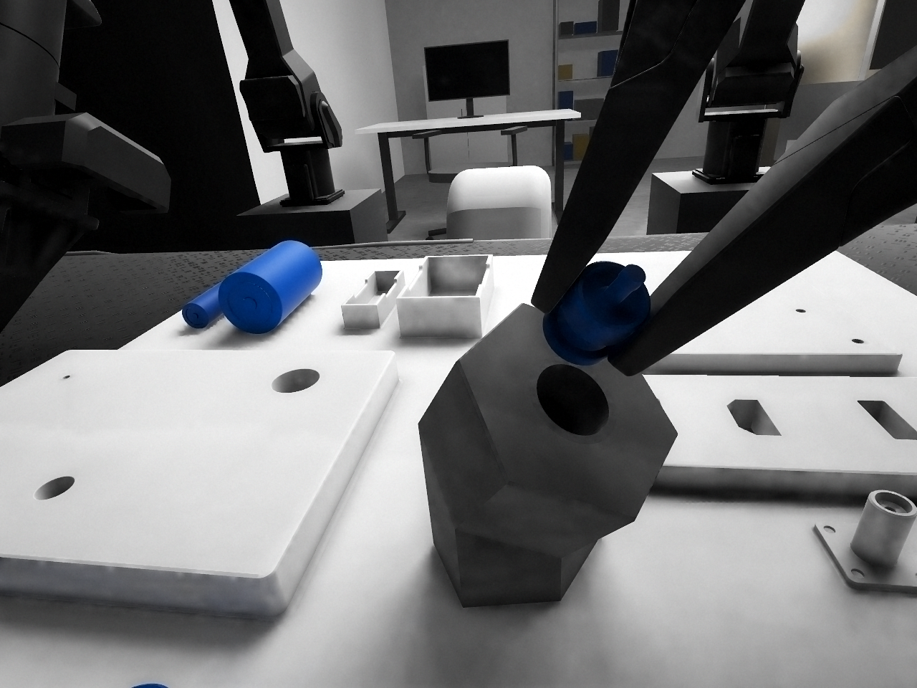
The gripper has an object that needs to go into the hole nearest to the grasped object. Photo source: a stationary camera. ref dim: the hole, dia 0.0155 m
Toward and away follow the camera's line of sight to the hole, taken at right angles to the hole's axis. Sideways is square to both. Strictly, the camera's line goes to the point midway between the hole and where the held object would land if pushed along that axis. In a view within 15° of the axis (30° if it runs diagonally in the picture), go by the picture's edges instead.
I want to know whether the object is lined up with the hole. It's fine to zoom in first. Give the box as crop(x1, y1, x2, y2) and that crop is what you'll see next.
crop(400, 160, 750, 510)
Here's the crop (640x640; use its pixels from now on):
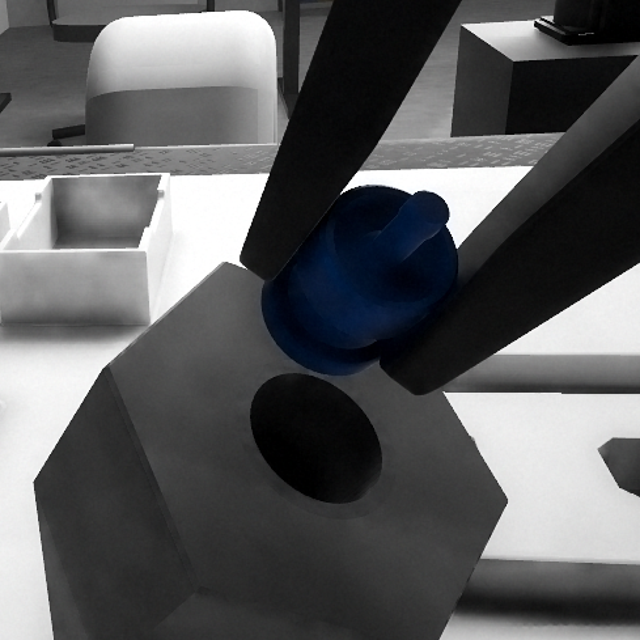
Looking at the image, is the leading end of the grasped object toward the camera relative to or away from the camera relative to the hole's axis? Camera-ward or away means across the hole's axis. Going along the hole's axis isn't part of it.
away
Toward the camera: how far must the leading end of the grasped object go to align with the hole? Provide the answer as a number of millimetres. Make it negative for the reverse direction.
7.3
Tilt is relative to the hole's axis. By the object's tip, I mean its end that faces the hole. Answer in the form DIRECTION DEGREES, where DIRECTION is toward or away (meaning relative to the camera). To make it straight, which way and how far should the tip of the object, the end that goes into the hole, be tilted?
toward 17
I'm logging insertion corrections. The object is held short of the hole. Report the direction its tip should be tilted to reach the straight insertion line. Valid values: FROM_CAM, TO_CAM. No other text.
TO_CAM
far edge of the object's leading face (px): (367, 271)
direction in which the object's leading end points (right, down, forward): [-0.18, 0.37, 0.91]
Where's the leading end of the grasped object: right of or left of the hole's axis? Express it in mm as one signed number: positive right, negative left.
-8.1
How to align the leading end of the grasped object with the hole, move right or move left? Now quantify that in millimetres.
8.1 mm right
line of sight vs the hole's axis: 44°
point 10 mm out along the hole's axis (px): (369, 385)
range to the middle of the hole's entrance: 10.0 cm
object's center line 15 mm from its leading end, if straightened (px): (408, 218)
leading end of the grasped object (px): (325, 311)
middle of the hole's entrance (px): (317, 435)
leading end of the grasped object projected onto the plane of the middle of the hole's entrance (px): (293, 349)
